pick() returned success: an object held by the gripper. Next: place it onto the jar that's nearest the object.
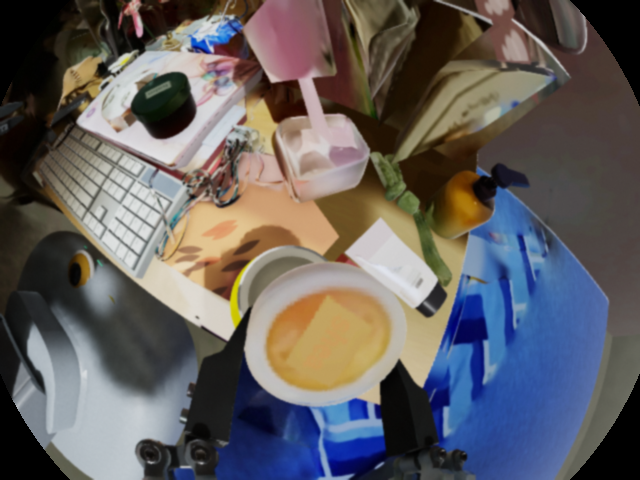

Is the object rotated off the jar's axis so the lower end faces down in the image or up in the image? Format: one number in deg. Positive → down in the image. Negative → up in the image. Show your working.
Lower end at (323, 333)
10 mm back along its center line: (328, 345)
If it were straight, that would be at (326, 335)
The difference has a component of 9.9 px down in the image
At about 2.29 px/mm, that's 9.9 / 2.29 = 4.3 mm
Its tail end leans asin(4.3 / 10) = 25° that way, so its lower end points up in the image
So: -25
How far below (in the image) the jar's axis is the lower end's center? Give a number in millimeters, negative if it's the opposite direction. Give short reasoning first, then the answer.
Lower end at (323, 333), jar at (290, 298)
Gap along the axis ≈ 24.8 mm
Pushed straight on, it lands at (318, 328)
Its miss has a component of 29.8 px down in the image
Scale that way ≈ 1.76 px/mm
Offset = 29.8 / 1.76 = 16.9 mm
So: 16.9
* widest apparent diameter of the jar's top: 109 px
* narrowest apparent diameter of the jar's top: 105 px
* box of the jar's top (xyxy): [237, 245, 344, 351]
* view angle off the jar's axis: 2°
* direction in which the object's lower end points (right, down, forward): [-0.18, -0.17, 0.97]
